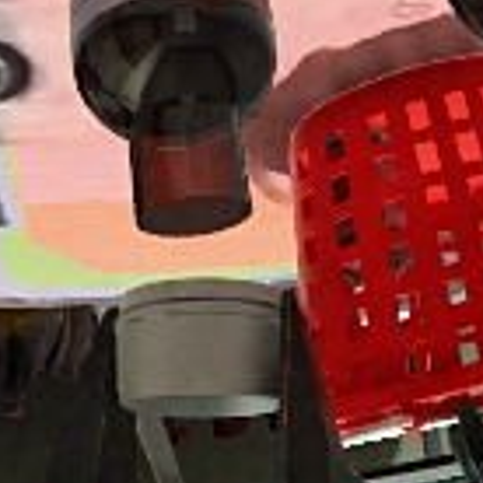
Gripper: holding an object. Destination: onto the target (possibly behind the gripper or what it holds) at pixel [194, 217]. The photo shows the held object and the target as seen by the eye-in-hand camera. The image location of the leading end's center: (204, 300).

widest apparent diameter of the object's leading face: 168 px
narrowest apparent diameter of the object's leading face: 45 px
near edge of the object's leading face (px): (202, 275)

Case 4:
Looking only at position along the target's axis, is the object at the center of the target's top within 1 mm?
no
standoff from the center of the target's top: 0.0167 m
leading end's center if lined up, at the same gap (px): (205, 305)
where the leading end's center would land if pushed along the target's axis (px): (193, 210)

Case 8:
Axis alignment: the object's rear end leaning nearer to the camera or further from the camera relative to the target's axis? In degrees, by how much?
nearer, 2°

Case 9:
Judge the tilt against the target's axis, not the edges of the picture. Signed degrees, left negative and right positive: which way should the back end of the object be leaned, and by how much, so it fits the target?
+7°
